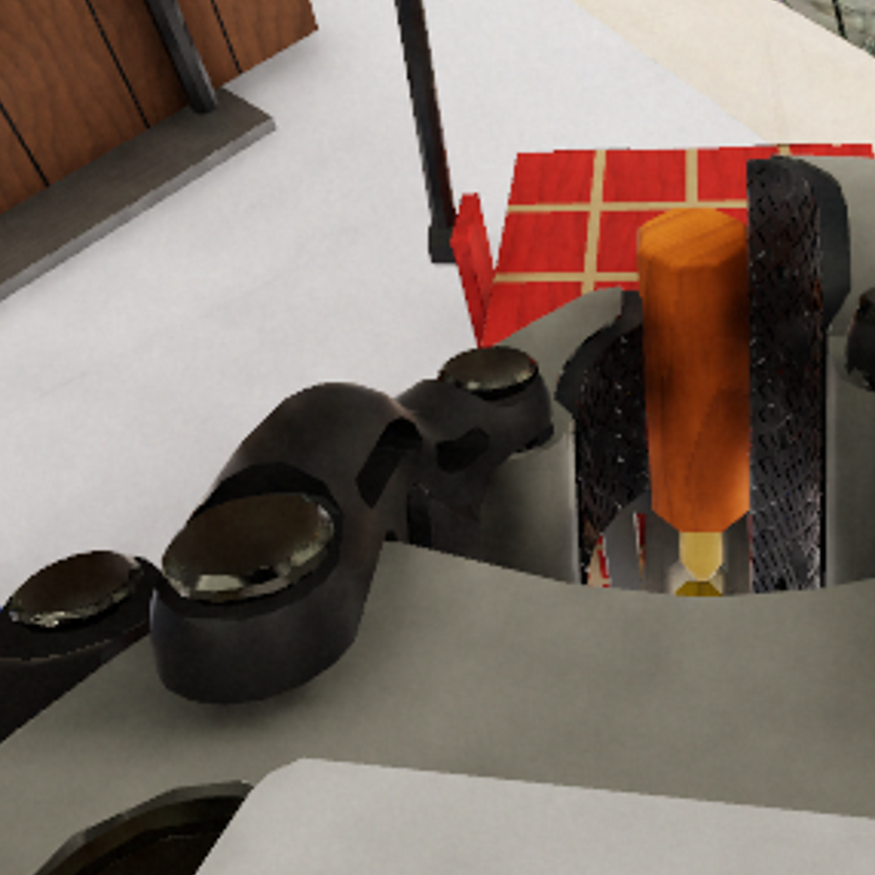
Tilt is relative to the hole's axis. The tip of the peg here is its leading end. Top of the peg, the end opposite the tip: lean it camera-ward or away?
Camera-ward
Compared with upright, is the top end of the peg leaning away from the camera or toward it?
away
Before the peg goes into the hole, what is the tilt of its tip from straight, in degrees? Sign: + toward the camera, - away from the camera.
+12°
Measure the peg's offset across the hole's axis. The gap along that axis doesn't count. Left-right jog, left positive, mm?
0.8 mm
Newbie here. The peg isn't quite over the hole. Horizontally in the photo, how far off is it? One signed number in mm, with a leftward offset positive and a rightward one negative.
-0.8 mm
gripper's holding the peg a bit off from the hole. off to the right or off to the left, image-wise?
to the right
